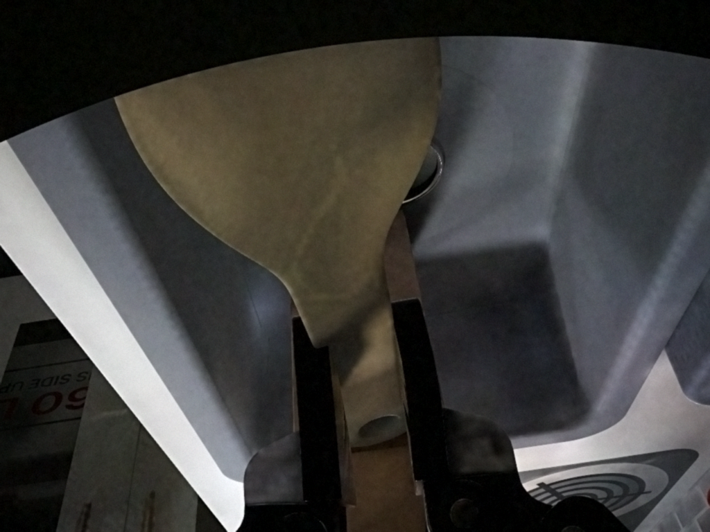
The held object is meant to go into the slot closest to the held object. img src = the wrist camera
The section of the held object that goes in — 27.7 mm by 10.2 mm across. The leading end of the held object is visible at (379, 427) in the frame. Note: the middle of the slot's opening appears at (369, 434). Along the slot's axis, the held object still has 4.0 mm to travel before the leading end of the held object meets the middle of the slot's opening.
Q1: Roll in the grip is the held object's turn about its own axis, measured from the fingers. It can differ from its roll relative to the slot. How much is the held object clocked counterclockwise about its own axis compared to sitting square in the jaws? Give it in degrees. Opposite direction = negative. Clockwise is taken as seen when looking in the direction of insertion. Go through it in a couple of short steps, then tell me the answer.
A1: Across its leading end, its midline runs from (361, 433) to (398, 421)
Square in the fingers, that would run from (360, 430) to (399, 424)
So it's rolled about 10° counterclockwise
Answer: +10
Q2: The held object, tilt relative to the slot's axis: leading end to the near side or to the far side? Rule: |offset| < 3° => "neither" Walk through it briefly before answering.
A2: If it were straight, the held object would be seen about 26° from end-on
It's seen about 19° from end-on
Its back end leans 26 - 19 = 7° to the near side, so its leading end points to the far side
Answer: far side
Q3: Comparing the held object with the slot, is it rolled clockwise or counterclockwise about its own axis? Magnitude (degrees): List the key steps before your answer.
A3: Across its leading end, its midline runs from (361, 433) to (398, 421)
Matched to the slot, that would run from (360, 429) to (399, 424)
So it's rolled about 10° counterclockwise
Answer: 10° counterclockwise
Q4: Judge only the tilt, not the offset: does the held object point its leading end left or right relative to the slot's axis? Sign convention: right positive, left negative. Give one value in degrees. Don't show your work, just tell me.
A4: +3
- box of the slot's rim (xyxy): [323, 412, 416, 456]
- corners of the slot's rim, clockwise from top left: (323, 423), (411, 412), (416, 445), (325, 456)
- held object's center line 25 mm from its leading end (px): (371, 397)
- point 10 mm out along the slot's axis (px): (366, 419)
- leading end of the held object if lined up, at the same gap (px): (368, 428)
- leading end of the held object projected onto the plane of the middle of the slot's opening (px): (380, 432)
